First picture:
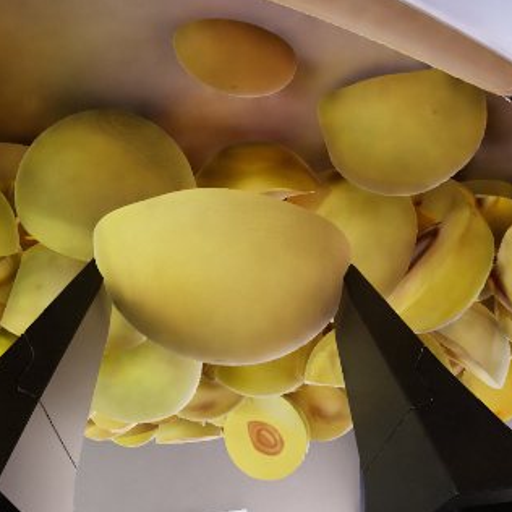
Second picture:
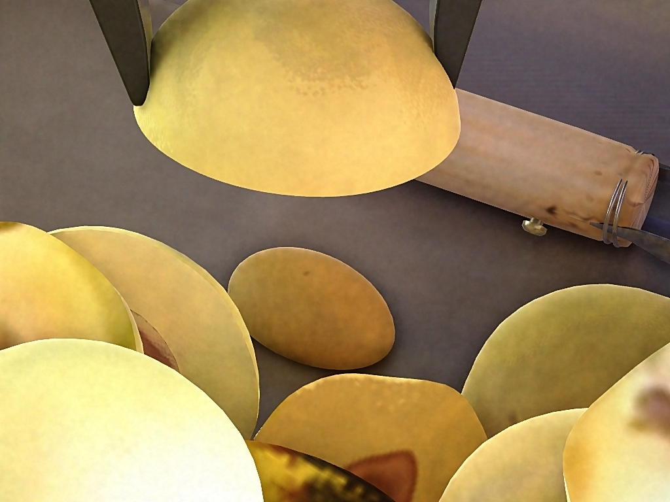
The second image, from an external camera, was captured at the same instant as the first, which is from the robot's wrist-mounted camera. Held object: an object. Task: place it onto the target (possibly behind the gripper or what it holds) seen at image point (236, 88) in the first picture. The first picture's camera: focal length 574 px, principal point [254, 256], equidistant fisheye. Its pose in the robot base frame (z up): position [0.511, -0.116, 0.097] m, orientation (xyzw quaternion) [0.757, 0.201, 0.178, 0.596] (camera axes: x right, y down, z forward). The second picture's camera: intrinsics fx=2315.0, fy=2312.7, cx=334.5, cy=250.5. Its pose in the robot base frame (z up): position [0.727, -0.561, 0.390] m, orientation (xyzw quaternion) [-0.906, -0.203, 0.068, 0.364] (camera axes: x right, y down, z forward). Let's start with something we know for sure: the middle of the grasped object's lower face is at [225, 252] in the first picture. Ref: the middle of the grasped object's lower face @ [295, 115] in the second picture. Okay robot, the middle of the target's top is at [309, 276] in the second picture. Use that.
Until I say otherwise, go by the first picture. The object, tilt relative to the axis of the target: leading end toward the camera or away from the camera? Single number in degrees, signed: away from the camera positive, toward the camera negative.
11

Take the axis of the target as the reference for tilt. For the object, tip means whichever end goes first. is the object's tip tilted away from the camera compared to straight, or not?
yes

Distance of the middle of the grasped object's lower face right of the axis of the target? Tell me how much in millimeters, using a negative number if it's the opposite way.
-3.7

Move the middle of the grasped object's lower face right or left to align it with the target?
Right
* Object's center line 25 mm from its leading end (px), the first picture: [226, 344]
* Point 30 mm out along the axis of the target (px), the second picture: [311, 180]

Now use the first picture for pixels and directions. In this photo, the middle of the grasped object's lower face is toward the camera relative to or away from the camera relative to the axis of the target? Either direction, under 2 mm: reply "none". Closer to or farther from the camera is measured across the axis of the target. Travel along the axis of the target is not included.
none

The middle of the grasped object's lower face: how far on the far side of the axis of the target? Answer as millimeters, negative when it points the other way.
-0.3
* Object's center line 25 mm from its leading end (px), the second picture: [293, 9]
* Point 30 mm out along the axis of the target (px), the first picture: [238, 184]
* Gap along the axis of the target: 48.8 mm
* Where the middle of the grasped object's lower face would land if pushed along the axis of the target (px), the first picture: [223, 87]
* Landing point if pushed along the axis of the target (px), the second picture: [292, 276]
